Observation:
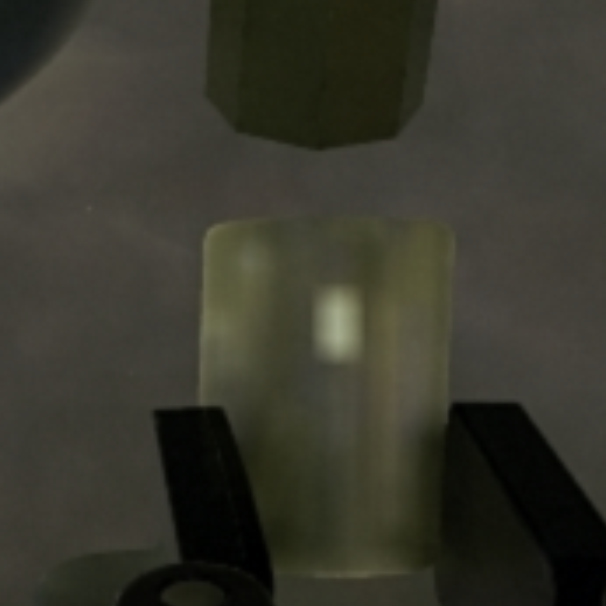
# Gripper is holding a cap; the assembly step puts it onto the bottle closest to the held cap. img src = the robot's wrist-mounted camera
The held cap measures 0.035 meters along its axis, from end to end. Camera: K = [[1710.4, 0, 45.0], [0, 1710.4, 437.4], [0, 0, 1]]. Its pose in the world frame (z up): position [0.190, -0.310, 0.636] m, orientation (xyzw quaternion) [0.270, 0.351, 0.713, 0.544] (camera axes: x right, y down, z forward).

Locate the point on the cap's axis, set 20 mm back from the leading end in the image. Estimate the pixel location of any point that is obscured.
(325, 421)
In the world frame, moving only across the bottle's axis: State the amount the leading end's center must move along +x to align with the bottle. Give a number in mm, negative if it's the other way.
1
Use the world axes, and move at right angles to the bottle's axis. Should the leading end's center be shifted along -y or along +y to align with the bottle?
-y
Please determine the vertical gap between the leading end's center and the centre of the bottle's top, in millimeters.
14
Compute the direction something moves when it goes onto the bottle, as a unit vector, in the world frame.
[0.00, 0.00, -1.00]
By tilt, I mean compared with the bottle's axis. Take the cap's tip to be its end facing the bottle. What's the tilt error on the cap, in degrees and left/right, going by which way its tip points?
5° left
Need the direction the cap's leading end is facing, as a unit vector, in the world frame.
[0.55, 0.16, -0.82]
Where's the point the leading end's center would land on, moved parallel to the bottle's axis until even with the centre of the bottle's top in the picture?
(341, 101)
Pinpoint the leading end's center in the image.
(328, 224)
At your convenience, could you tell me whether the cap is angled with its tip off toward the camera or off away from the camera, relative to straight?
Away
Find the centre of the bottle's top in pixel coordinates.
(313, 99)
